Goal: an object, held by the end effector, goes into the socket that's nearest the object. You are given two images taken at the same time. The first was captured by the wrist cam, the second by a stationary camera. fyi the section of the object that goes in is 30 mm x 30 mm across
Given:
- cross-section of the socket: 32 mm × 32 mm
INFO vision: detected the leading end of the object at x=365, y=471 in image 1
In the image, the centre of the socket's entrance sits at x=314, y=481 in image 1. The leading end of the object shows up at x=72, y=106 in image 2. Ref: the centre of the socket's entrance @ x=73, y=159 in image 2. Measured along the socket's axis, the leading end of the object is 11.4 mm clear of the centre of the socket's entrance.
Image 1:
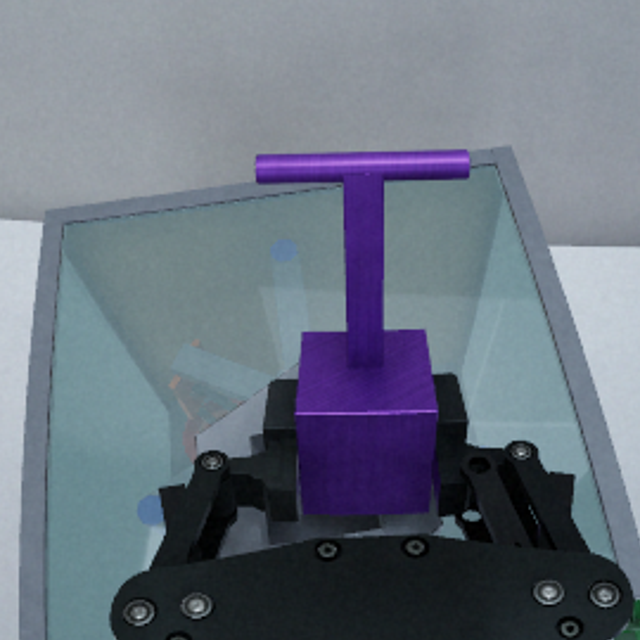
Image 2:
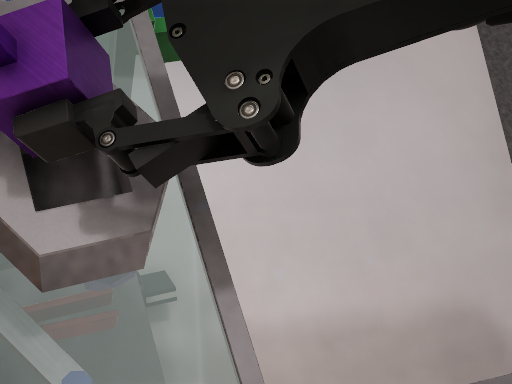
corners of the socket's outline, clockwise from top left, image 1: x=249, y=435, x=363, y=417, x=383, y=527, x=262, y=546
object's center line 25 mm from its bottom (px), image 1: x=365, y=398
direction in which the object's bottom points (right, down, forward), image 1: [0.05, 0.92, 0.39]
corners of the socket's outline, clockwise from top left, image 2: x=14, y=127, x=108, y=111, x=132, y=191, x=35, y=211
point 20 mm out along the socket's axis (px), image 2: x=73, y=128
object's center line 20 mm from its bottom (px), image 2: x=41, y=75
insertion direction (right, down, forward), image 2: [-0.20, 0.45, 0.87]
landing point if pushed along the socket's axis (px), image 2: x=71, y=124
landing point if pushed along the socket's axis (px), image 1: x=365, y=482
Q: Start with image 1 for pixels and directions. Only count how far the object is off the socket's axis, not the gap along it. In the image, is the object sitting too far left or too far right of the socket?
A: Right
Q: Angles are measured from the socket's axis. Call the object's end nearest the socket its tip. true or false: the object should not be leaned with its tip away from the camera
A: false
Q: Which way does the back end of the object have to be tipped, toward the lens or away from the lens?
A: Toward the lens
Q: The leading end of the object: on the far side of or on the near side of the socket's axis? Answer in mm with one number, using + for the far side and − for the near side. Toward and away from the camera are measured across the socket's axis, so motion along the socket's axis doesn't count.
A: -2.5
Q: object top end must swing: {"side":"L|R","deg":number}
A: {"side":"L","deg":5}
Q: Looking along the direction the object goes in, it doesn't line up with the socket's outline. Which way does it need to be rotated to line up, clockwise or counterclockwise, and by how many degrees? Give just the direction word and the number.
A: counterclockwise 9
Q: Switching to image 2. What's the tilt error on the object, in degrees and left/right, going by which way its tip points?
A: 27° right
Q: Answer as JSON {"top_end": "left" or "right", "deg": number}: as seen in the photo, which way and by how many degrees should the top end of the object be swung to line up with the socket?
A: {"top_end": "right", "deg": 27}
